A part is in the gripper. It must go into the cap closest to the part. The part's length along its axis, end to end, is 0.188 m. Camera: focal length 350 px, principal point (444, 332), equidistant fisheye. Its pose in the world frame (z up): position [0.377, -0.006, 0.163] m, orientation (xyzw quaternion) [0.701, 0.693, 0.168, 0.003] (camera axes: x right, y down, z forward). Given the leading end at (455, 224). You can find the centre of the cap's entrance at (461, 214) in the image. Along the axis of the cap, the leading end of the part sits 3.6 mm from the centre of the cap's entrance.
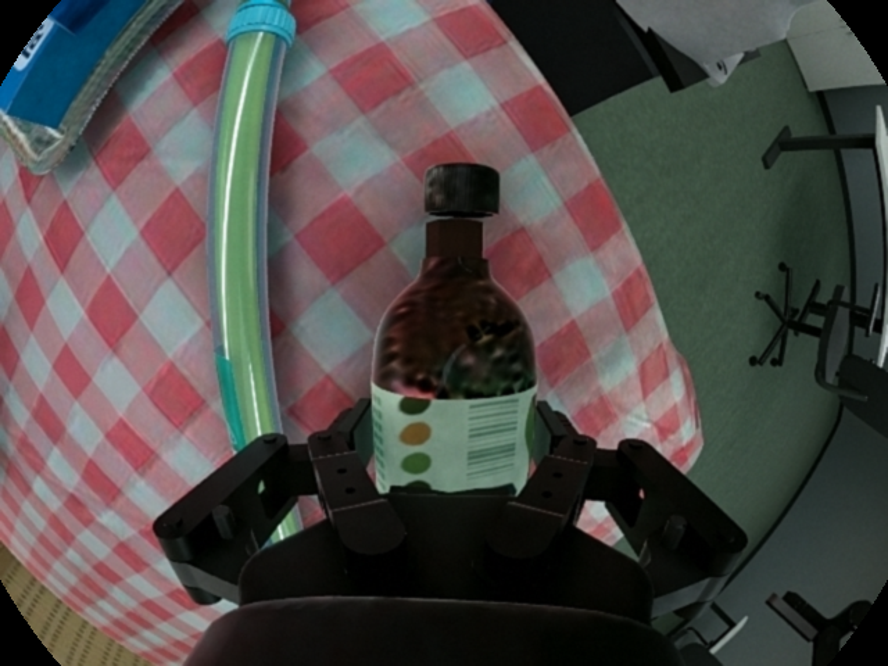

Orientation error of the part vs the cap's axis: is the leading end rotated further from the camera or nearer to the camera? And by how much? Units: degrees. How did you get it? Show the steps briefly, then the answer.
Leading end at (455, 224)
50 mm back along its center line: (454, 352)
If it were straight, that would be at (452, 348)
The difference has a component of 4.8 px nearer to the camera
At about 0.71 px/mm, that's 4.8 / 0.71 = 6.8 mm
Its back end leans asin(6.8 / 50) = 8° that way, so its leading end points further from the camera
=> further, 8°
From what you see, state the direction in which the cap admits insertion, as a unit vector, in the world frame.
[-1.00, 0.00, 0.00]
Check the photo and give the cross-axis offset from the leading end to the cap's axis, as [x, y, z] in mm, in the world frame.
[0.0, 0.9, 5.0]
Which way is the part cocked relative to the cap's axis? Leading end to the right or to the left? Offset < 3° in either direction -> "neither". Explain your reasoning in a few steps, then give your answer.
Leading end at (455, 224)
50 mm back along its center line: (454, 352)
If it were straight, that would be at (452, 348)
The difference has a component of 1.7 px to the right
At about 2.49 px/mm, that's 1.7 / 2.49 = 0.7 mm
Its back end leans asin(0.7 / 50) = 1° that way, so its leading end points to the left
=> neither
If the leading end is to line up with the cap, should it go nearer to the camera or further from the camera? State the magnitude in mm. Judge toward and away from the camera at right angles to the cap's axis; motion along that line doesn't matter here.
Hard to tell from this view: probably between 20.0 mm nearer and 2.0 mm further. I'd look again from closer, or from another side.
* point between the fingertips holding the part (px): (453, 420)
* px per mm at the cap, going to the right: 2.7
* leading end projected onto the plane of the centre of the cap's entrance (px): (455, 215)
